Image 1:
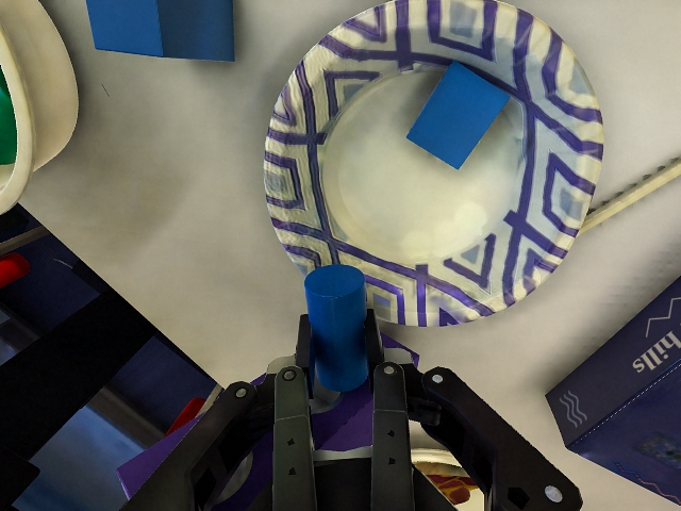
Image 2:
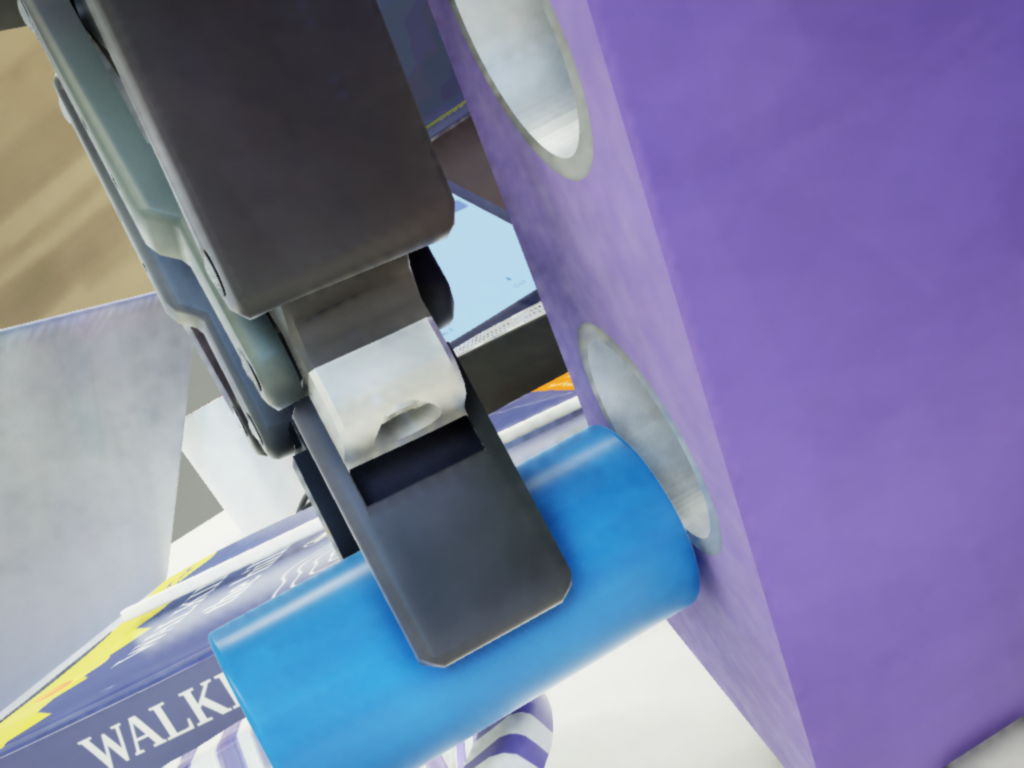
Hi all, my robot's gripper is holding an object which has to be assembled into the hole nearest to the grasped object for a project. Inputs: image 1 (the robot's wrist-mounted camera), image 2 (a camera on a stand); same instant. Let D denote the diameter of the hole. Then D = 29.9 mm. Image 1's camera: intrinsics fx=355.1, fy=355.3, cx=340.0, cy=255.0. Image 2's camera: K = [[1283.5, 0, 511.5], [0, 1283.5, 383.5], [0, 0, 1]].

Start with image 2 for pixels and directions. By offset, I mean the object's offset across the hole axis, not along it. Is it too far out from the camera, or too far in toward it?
Too far out from the camera, 15.5 mm.
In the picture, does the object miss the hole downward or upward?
It misses downward in the picture.
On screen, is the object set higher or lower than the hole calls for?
lower
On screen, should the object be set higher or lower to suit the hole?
higher
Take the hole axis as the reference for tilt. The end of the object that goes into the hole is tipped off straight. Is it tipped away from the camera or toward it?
away
